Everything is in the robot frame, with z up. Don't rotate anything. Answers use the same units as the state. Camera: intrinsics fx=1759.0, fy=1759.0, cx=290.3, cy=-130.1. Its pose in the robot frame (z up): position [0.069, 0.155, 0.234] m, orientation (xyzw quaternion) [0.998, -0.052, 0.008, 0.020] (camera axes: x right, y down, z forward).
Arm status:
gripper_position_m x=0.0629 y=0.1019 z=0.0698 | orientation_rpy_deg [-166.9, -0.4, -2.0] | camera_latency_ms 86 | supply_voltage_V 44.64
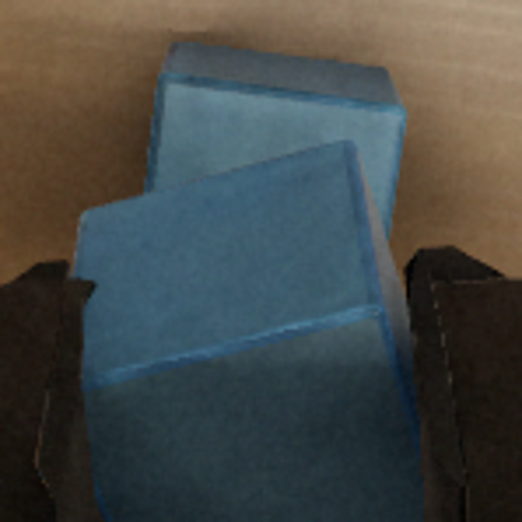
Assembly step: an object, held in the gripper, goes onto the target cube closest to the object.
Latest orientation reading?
[-166.9, -0.4, -2.0]
